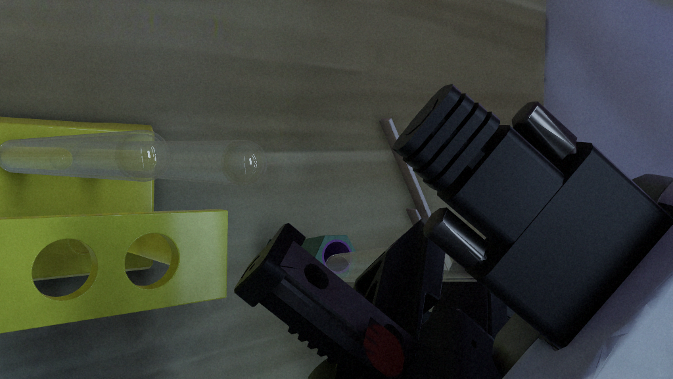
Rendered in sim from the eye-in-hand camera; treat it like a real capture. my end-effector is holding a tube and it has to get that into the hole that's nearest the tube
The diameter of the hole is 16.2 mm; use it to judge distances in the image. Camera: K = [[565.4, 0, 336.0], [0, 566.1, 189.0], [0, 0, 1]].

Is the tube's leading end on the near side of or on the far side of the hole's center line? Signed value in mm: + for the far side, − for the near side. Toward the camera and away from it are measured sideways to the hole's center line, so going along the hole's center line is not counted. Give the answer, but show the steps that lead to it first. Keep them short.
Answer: Leading end at (337, 268), hole at (337, 256)
Gap along the axis ≈ 2.5 mm
Pushed straight in, it lands at (335, 268)
Its miss has a component of 2.8 px to the near side
Scale that way ≈ 1.63 px/mm
Offset = 2.8 / 1.63 = 1.7 mm
Answer: -1.7
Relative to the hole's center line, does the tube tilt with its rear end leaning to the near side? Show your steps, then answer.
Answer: Leading end at (337, 268)
50 mm back along its center line: (368, 265)
If it were straight, that would be at (386, 264)
The difference has a component of 17.1 px to the near side
At about 1.86 px/mm, that's 17.1 / 1.86 = 9.2 mm
Its rear end leans asin(9.2 / 50) = 11° that way, so its leading end points to the far side
Answer: Yes
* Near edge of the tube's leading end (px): (324, 269)
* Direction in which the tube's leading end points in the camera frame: [-0.28, 0.15, 0.95]
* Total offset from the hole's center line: 6.4 mm
